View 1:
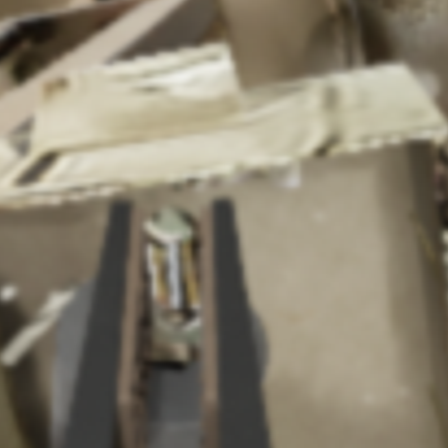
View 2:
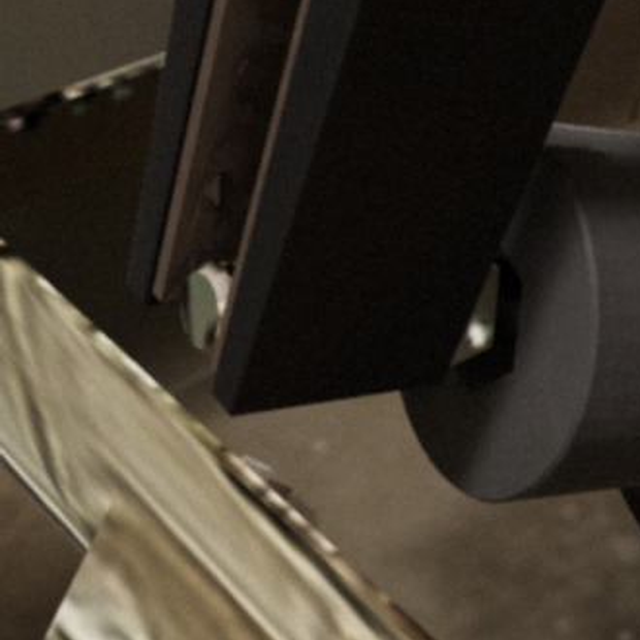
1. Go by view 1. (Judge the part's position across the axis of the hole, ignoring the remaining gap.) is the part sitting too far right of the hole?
yes
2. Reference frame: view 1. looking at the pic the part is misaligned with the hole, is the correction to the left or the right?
to the left
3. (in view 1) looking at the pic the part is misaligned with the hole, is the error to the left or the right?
to the right
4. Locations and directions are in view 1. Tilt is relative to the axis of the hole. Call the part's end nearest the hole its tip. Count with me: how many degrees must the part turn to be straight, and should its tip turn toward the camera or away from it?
3.5 degrees, toward the camera.
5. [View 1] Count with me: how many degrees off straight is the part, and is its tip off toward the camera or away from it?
3.5 degrees, away from the camera.
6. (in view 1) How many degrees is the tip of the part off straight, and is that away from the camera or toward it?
3.5°, away from the camera
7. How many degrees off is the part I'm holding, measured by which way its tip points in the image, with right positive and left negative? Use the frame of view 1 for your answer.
8.9°
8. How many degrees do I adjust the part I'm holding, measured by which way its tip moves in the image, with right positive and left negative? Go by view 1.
-8.9°
